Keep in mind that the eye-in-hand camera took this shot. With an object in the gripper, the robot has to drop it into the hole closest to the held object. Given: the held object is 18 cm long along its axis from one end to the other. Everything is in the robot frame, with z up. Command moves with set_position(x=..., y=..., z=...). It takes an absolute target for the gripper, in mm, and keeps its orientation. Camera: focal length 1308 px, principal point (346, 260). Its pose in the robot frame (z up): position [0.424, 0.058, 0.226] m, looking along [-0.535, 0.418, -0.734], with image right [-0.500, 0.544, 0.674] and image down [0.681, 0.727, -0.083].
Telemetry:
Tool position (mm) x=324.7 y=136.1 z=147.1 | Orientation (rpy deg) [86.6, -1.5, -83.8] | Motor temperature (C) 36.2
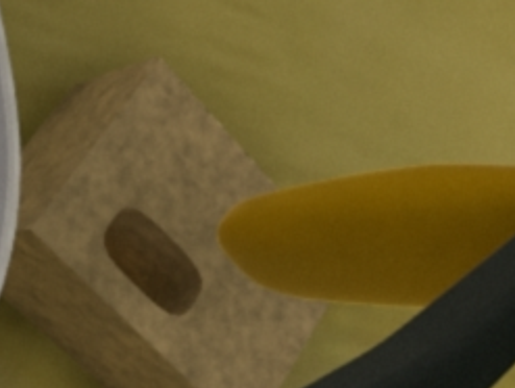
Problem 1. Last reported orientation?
[86.6, -1.5, -83.8]
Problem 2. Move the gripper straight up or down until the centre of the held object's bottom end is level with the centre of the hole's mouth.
set_position(x=324.7, y=136.1, z=114.4)
